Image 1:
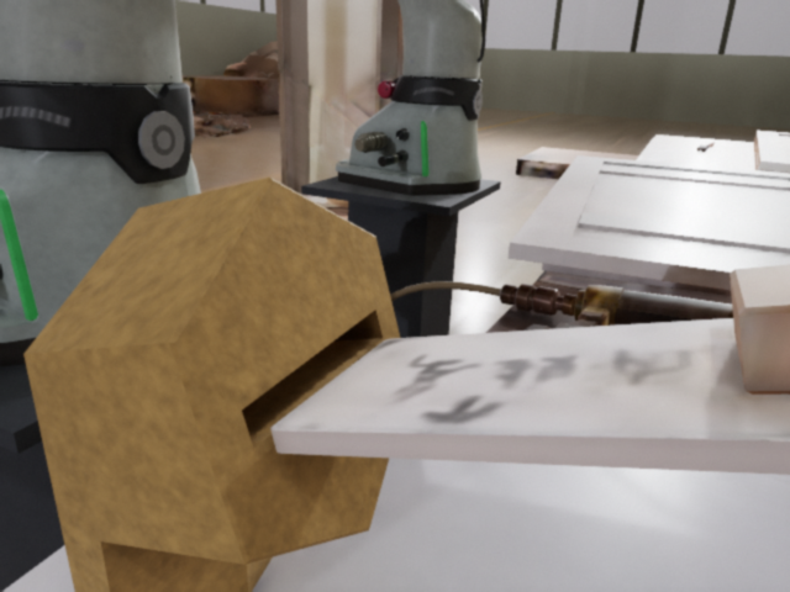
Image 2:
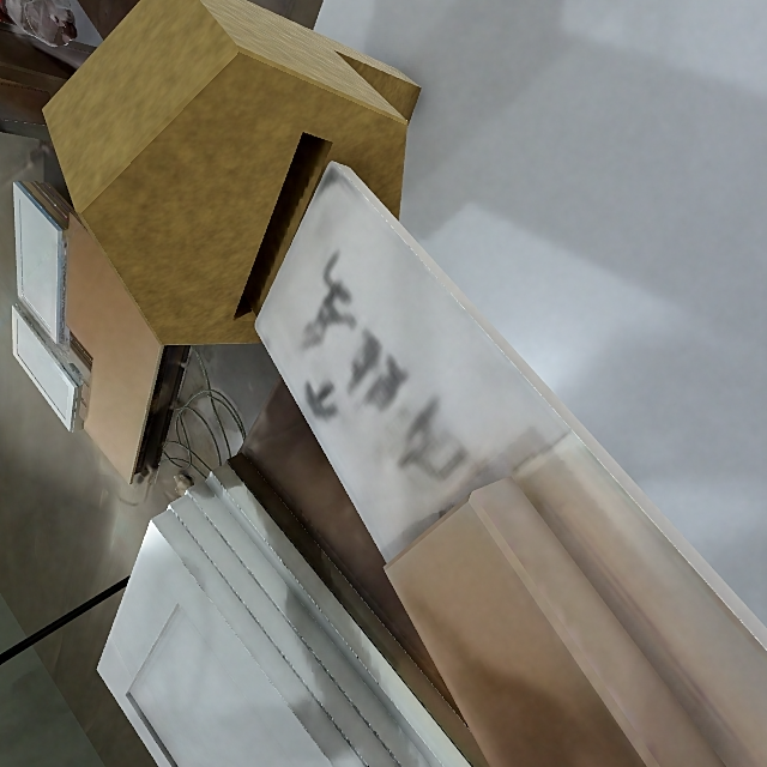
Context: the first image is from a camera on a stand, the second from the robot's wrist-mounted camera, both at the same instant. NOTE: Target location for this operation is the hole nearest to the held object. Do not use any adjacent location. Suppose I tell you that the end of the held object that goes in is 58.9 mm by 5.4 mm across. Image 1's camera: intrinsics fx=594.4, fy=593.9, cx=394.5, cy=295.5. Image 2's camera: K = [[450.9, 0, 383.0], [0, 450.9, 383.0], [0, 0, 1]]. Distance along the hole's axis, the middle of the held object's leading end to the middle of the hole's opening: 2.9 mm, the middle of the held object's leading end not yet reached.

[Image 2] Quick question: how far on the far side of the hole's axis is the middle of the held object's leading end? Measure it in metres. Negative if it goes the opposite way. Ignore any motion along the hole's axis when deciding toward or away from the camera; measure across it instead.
0.004
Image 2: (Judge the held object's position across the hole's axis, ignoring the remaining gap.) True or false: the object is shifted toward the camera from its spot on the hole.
False
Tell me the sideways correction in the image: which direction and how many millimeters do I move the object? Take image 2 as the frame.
Left, 3 mm
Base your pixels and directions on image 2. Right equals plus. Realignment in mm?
-3 mm
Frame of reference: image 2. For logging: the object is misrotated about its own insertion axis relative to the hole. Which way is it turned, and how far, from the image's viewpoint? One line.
clockwise 3 degrees
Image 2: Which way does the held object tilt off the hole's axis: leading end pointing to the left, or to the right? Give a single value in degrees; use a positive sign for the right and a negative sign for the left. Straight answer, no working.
-1
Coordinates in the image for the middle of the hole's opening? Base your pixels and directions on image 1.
[325, 367]
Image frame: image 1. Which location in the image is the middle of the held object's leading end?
[337, 386]
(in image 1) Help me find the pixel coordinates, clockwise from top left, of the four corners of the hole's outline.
[241, 410], [375, 309], [382, 337], [254, 448]
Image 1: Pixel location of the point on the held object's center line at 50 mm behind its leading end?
[532, 383]
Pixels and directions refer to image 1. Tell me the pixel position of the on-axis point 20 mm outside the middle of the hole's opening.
[393, 364]
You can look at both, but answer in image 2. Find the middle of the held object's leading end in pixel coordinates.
[294, 252]
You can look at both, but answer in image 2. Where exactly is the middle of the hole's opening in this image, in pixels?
[276, 241]
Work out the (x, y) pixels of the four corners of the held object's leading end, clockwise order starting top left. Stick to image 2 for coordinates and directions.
[330, 158], [346, 164], [267, 324], [252, 323]
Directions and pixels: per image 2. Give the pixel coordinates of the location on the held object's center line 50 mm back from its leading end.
[378, 375]
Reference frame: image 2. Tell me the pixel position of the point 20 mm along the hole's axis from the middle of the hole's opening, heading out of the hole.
[305, 286]
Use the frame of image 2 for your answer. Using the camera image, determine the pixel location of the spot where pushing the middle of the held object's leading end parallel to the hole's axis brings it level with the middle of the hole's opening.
[290, 246]
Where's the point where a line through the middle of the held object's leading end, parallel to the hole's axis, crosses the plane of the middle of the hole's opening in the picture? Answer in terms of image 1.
[328, 386]
